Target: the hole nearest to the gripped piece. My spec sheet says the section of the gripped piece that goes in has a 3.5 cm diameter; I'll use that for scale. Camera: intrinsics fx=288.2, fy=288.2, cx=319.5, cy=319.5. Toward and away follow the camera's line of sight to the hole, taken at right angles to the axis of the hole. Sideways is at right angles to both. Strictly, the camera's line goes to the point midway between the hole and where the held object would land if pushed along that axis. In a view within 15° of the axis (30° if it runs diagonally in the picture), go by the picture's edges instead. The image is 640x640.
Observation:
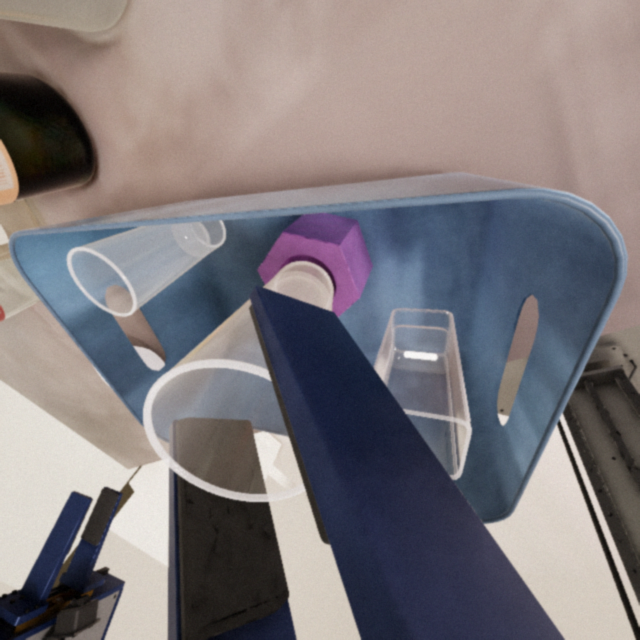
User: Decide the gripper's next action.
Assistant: Swing the gripped piece's rear end 4° left and 16° to the far side, pivoting on its leading end. Shift the gripped piece 0.1 cm left. Then slide it straight in.
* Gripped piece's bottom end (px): [303, 290]
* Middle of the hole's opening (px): [306, 283]
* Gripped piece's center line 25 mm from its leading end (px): [295, 308]
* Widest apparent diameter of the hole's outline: 62 px
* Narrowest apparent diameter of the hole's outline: 50 px
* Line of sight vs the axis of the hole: 36°
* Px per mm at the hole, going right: 1.7
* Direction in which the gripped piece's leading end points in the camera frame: [0.11, -0.43, 0.89]
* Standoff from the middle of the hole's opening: 0.7 cm
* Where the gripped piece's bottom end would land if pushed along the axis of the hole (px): [307, 284]
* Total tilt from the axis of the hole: 16°
